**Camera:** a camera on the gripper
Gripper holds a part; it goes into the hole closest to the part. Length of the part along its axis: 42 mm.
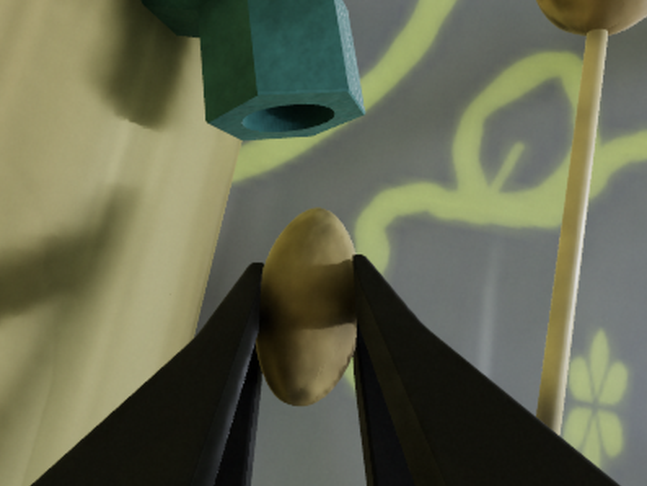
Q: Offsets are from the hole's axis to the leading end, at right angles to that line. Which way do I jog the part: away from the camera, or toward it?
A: toward
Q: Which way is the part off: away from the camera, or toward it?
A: away
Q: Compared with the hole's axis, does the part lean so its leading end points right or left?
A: Right
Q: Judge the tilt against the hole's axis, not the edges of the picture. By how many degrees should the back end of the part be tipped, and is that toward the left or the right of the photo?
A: 13°, toward the right.
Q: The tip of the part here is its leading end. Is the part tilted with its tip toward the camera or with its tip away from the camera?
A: It's tilted 20° with its tip away from the camera.
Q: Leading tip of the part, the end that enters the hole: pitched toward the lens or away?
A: Away
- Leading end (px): (320, 209)
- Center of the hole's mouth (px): (289, 119)
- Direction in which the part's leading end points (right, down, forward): [0.12, -0.80, 0.59]
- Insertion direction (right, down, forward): [-0.13, -0.95, 0.29]
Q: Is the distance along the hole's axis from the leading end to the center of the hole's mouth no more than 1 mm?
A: No
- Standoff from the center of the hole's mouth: 22.9 mm
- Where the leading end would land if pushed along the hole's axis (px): (308, 122)
